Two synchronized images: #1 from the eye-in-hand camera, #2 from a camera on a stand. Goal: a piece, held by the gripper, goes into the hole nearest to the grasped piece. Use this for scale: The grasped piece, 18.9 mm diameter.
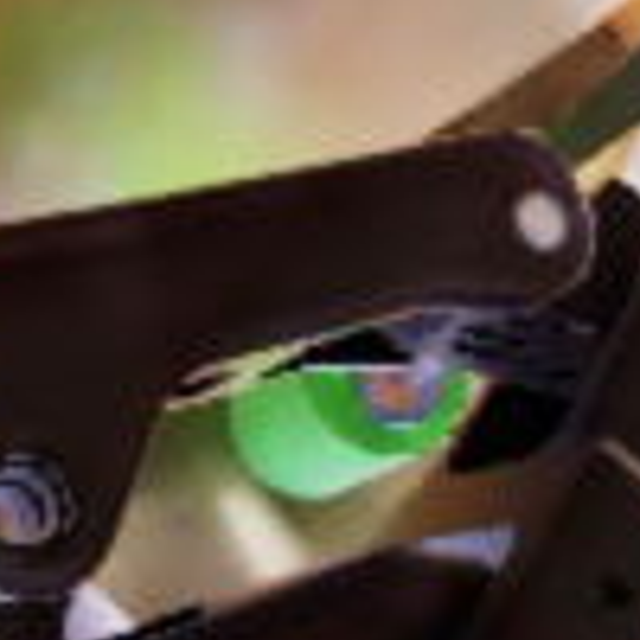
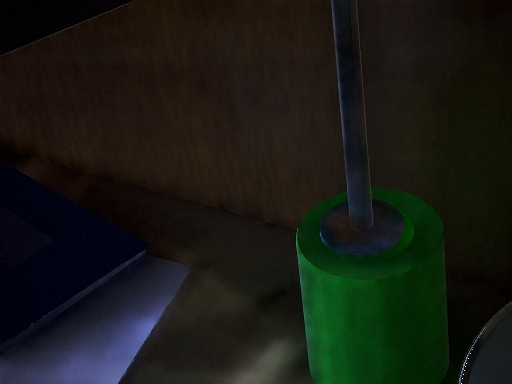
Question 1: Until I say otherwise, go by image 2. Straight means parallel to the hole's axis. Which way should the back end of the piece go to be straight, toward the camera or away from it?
Away from the camera, by 2°.
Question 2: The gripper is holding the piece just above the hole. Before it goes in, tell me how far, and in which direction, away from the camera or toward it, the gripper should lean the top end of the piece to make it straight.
2 degrees, away from the camera
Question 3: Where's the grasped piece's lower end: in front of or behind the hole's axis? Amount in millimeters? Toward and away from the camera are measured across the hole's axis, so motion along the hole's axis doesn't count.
In front, 1.4 mm
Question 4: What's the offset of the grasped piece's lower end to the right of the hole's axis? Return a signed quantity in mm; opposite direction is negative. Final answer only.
-1.5
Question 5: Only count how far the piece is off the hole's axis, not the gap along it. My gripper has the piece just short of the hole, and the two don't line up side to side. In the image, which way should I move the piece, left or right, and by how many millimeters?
Right, 1.5 mm
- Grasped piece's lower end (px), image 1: [393, 376]
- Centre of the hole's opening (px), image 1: [385, 367]
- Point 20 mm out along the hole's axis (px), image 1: [436, 334]
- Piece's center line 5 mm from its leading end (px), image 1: [406, 368]
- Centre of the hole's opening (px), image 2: [369, 232]
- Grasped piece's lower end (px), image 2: [362, 231]
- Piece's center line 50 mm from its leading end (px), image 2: [347, 47]
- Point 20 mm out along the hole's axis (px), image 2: [363, 161]
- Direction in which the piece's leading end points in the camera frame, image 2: [0.10, 0.77, 0.63]
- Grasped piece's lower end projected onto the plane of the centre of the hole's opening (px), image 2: [362, 236]
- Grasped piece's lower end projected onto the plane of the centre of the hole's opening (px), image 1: [389, 378]
